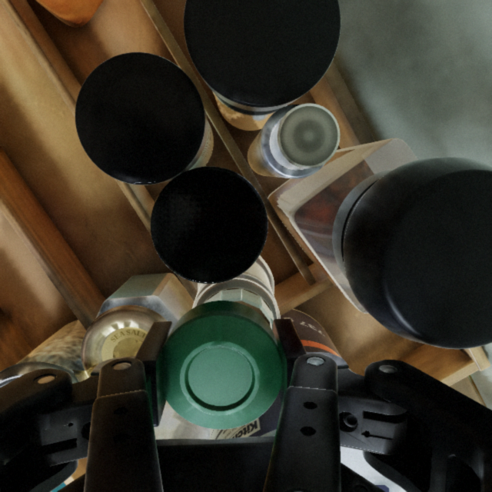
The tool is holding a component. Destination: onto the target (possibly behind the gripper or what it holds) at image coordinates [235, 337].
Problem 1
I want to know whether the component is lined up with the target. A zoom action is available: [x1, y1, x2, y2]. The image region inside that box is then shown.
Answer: [130, 230, 320, 420]
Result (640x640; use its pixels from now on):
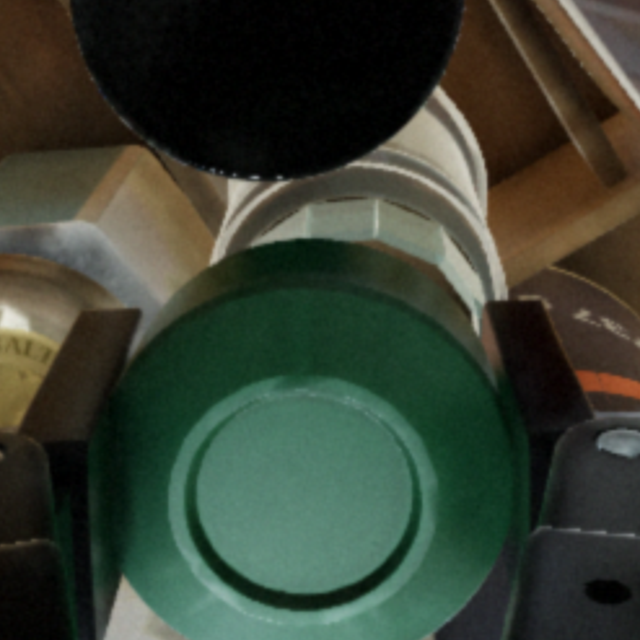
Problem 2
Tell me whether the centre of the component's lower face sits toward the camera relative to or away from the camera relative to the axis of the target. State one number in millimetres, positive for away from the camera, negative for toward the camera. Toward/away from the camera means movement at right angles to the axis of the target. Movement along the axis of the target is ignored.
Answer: -2.8
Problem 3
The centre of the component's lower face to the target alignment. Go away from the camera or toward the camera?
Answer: away
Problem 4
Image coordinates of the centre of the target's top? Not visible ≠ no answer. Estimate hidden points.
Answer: [355, 364]
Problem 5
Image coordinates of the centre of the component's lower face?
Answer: [311, 415]
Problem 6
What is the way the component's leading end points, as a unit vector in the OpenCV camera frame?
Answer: [-0.02, -0.18, 0.98]
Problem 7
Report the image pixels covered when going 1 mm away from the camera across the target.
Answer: 7.7
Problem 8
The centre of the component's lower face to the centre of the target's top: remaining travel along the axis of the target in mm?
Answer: 20.9 mm
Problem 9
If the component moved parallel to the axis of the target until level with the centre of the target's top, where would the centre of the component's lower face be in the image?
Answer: [315, 341]
